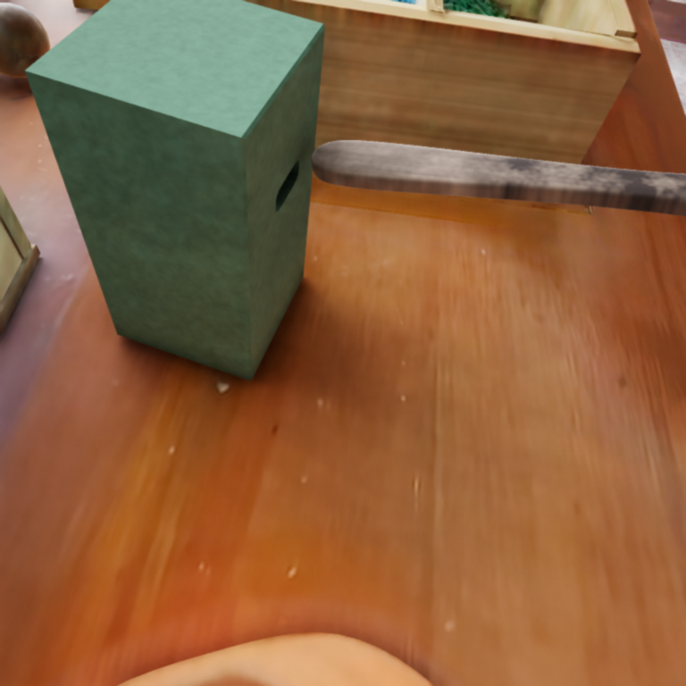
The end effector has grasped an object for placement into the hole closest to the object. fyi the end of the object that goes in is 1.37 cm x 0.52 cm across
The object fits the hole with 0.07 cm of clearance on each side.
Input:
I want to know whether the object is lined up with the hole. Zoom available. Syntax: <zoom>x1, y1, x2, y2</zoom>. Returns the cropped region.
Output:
<zoom>230, 0, 550, 320</zoom>
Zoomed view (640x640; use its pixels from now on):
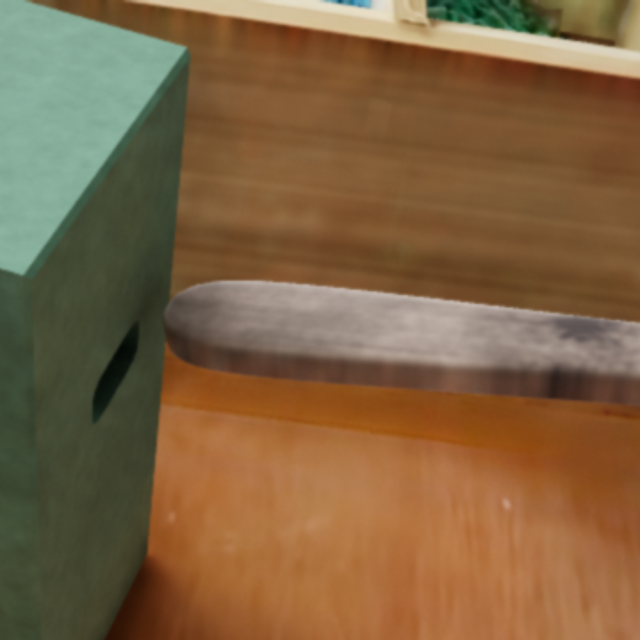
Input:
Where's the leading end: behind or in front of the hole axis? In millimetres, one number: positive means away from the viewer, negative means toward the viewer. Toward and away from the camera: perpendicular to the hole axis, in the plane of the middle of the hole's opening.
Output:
5.2
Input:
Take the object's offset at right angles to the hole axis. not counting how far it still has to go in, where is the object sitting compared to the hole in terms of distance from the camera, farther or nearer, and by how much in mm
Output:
farther, 5.2 mm
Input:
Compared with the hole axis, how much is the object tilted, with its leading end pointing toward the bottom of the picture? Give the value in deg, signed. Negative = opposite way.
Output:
10
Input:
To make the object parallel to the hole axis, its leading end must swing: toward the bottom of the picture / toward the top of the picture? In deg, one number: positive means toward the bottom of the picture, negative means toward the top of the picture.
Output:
-10
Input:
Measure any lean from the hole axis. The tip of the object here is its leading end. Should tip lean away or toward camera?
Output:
toward
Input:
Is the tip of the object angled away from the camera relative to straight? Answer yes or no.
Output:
yes
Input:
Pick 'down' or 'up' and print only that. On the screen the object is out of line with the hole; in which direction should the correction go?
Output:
down
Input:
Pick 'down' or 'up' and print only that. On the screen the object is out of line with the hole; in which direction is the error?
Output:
up
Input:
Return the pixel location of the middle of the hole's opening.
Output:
(116,371)
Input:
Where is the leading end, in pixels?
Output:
(168,319)
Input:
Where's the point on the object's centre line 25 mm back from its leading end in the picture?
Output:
(370,338)
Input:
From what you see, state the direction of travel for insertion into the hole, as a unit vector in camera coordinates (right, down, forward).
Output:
[-0.94, -0.32, 0.09]
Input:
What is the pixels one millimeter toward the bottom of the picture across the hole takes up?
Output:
8.7
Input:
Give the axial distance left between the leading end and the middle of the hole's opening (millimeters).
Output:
3.2
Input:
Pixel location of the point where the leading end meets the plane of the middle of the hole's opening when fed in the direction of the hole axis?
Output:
(143,311)
